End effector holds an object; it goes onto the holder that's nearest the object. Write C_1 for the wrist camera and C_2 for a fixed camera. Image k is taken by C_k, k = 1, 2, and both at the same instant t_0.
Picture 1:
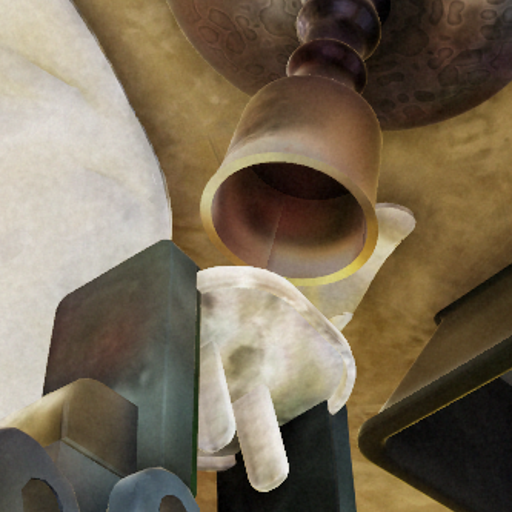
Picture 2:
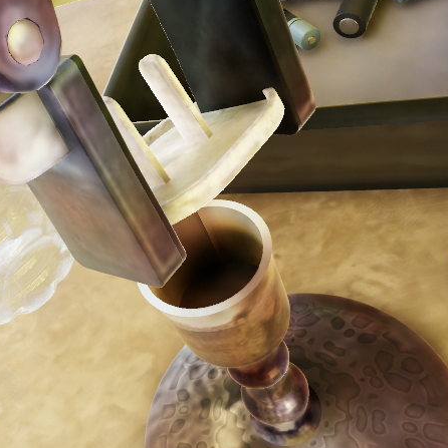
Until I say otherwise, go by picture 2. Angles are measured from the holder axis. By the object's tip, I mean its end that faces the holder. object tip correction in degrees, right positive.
-7
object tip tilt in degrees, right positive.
7
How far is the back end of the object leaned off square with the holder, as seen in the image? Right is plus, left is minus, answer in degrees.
-7°
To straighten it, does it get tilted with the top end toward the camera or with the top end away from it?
Top toward
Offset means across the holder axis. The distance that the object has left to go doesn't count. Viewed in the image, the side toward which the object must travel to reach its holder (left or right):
Left
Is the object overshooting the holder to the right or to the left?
right
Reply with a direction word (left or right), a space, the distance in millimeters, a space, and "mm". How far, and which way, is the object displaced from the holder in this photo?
right 4.5 mm
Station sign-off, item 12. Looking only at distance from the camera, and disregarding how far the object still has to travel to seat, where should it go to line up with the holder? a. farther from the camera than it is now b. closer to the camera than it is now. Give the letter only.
a
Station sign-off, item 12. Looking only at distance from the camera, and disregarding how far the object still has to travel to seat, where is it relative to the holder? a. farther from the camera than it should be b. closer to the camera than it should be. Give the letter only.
b
